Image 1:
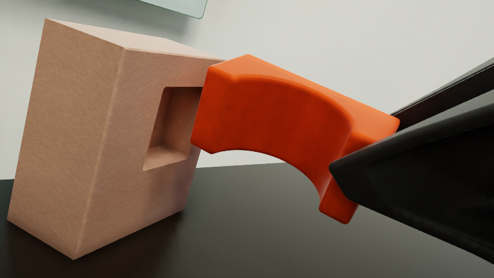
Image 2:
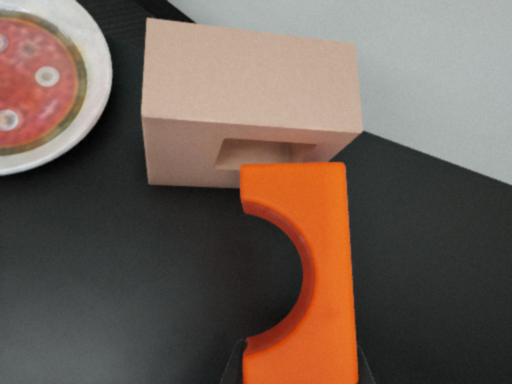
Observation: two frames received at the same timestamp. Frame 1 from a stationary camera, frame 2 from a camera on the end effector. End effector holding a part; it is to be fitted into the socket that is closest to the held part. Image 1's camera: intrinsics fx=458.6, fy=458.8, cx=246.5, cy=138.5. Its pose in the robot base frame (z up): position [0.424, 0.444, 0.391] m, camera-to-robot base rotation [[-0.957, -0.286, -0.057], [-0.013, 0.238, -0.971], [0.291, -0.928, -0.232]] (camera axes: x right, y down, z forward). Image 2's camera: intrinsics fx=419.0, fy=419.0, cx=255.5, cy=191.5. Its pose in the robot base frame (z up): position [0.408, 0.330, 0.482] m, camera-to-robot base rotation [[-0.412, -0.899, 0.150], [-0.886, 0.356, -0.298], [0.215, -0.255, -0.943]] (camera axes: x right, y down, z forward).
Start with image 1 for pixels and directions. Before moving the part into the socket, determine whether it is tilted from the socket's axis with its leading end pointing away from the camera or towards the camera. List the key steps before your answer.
If it were straight, the part would be seen about 65° from end-on
It's seen about 67° from end-on
Its rear end leans 67 - 65 = 2° away from the camera, so its leading end points towards the camera
Answer: Towards

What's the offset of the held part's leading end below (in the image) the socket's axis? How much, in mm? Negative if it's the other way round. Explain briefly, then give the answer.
Leading end at (218, 96), socket at (177, 126)
Gap along the axis ≈ 10.3 mm
Pushed straight in, it lands at (194, 87)
Its miss has a component of 43.1 px up in the image
Scale that way ≈ 2.73 px/mm
Offset = 43.1 / 2.73 = 15.8 mm
Answer: -15.8

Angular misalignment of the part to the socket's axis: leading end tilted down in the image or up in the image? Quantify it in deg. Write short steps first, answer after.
Leading end at (218, 96)
30 mm back along its center line: (292, 131)
If it were straight, that would be at (293, 125)
The difference has a component of 6.2 px down in the image
At about 2.96 px/mm, that's 6.2 / 2.96 = 2.1 mm
Its rear end leans asin(2.1 / 30) = 4° that way, so its leading end points up in the image
Answer: 4° up

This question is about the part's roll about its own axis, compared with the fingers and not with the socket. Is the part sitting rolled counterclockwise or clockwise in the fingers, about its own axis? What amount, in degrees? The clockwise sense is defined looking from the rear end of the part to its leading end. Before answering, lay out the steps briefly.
Across its leading end, its midline runs from (209, 131) to (228, 58)
Square in the fingers, that would run from (211, 130) to (226, 58)
So it's rolled about 5° clockwise
Answer: 5° clockwise

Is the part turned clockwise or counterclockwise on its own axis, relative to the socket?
Counterclockwise

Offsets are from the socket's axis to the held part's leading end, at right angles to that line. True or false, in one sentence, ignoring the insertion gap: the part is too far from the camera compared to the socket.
True, it is too far from the camera.

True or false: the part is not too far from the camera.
False

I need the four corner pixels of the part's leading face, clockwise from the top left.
(206, 65), (247, 52), (228, 121), (187, 143)

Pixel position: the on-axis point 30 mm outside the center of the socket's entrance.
(248, 157)

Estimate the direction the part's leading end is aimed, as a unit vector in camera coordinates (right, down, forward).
[-0.85, -0.43, 0.30]

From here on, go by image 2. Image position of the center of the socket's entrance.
(261, 157)

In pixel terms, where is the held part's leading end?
(288, 173)

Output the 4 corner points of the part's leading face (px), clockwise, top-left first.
(239, 162), (346, 160), (327, 182), (243, 184)

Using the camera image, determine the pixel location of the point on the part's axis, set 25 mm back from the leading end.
(291, 255)

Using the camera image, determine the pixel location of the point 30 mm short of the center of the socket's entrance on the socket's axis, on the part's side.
(263, 244)

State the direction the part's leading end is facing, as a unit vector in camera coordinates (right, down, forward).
[-0.02, -0.98, 0.18]

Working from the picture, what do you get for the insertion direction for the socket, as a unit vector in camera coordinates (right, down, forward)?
[-0.02, -0.97, 0.26]

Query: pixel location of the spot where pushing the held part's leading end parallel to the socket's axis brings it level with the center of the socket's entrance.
(287, 142)

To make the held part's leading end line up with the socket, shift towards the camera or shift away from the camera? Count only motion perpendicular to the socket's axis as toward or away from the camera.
Away
